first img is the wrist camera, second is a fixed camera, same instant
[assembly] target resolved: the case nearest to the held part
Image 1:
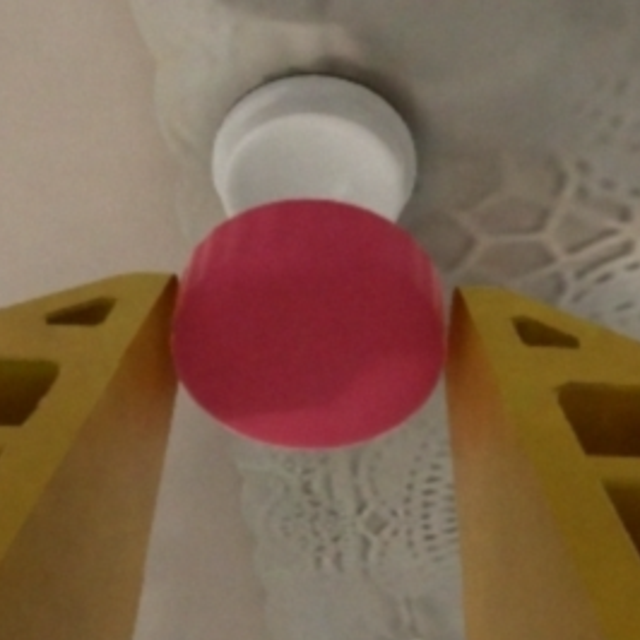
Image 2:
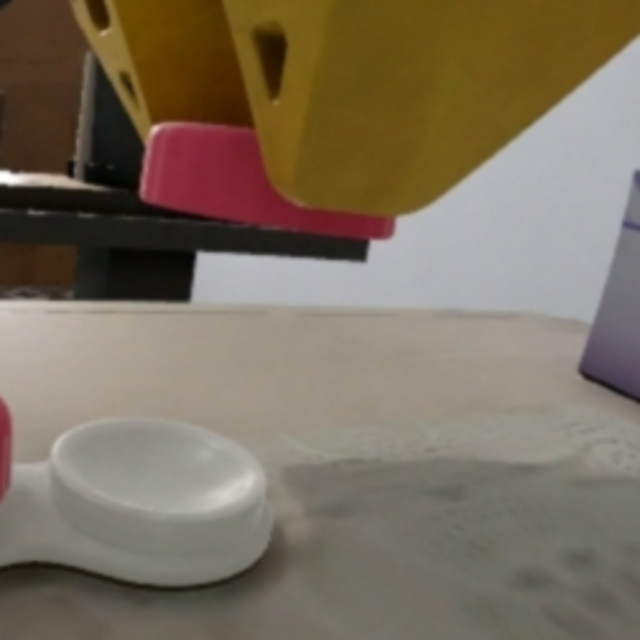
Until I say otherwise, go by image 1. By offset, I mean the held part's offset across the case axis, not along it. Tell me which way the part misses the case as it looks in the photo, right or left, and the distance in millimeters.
Right, 0.7 millimeters
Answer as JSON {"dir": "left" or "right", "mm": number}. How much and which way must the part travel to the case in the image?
{"dir": "left", "mm": 0.7}
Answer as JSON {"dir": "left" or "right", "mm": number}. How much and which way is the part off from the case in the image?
{"dir": "right", "mm": 0.7}
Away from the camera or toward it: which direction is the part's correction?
Away from the camera.
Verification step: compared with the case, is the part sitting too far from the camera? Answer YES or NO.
NO
